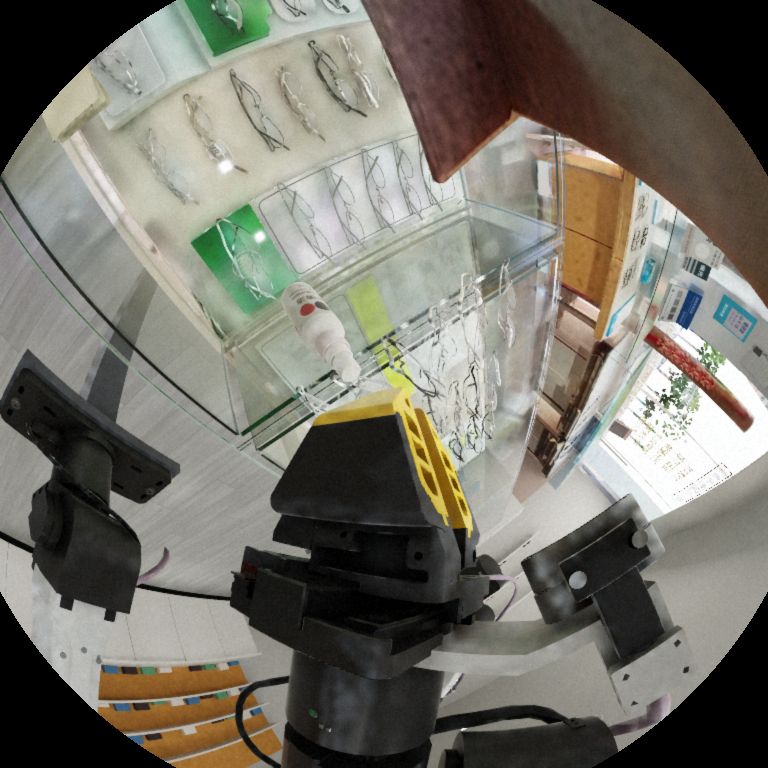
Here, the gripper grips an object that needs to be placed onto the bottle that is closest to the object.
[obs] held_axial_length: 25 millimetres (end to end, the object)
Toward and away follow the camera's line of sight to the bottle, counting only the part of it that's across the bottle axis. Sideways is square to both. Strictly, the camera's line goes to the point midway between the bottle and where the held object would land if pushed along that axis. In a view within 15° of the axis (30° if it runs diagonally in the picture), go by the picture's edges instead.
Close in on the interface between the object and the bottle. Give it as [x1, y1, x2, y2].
[310, 320, 410, 420]
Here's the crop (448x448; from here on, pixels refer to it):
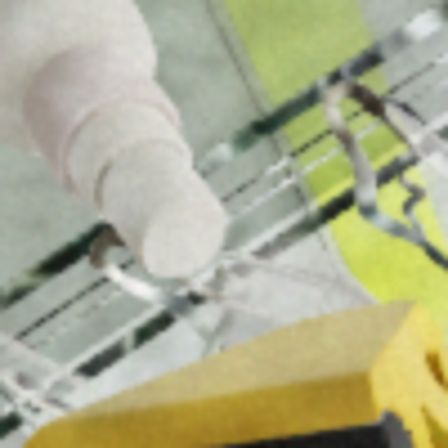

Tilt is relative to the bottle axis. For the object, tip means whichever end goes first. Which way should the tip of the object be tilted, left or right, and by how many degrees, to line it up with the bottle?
Right, 5 degrees

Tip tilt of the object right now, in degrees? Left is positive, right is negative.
+5°

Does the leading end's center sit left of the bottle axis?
No

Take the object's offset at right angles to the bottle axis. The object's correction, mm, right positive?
-5 mm

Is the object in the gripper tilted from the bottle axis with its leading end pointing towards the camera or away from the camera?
Away

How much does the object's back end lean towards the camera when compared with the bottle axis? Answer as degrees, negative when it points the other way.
7
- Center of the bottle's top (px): [184, 240]
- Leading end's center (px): [281, 306]
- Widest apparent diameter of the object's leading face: 141 px
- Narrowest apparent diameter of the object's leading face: 103 px
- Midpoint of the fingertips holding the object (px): [415, 361]
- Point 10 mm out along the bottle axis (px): [218, 288]
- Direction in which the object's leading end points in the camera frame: [-0.50, -0.48, 0.72]
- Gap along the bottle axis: 18 mm
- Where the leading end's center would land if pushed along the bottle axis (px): [214, 217]
